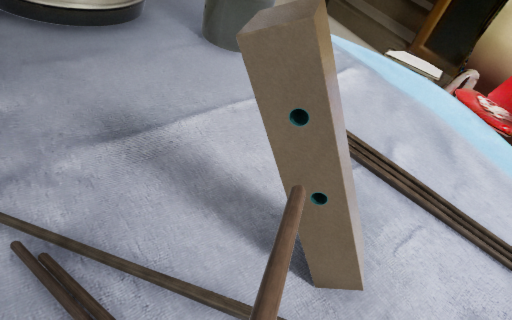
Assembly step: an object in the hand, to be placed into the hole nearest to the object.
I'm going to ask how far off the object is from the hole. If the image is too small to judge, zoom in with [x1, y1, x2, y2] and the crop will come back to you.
[170, 40, 390, 260]
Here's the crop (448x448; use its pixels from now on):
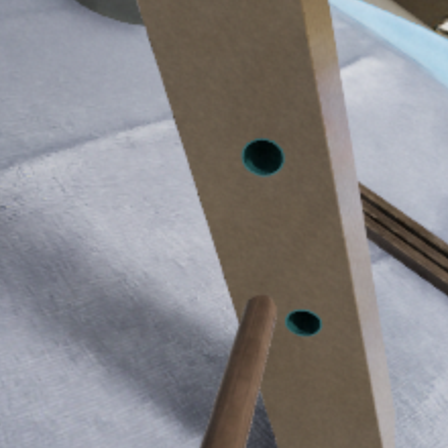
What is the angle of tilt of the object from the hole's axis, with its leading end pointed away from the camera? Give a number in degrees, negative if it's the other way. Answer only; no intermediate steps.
+3
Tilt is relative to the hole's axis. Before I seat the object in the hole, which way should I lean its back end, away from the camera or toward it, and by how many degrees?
Away from the camera, by 3 degrees.
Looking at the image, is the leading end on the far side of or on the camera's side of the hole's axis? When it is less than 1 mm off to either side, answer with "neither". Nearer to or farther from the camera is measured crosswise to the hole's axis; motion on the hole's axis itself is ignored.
Far side
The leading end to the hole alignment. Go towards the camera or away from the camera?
Towards
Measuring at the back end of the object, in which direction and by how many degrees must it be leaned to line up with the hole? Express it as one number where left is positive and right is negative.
-2°
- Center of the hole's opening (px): [262, 157]
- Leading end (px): [262, 303]
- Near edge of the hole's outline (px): [266, 140]
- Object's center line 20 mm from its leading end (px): [233, 408]
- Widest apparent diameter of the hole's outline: 40 px
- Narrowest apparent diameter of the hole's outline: 34 px
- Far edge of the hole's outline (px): [258, 174]
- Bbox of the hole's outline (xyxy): [243, 140, 282, 174]
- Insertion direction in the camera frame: [0.25, -0.60, 0.76]
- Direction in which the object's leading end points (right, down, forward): [0.28, -0.55, 0.79]
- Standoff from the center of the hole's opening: 35 mm
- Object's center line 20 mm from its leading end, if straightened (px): [237, 416]
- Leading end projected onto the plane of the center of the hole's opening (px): [291, 175]
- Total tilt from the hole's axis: 4 degrees
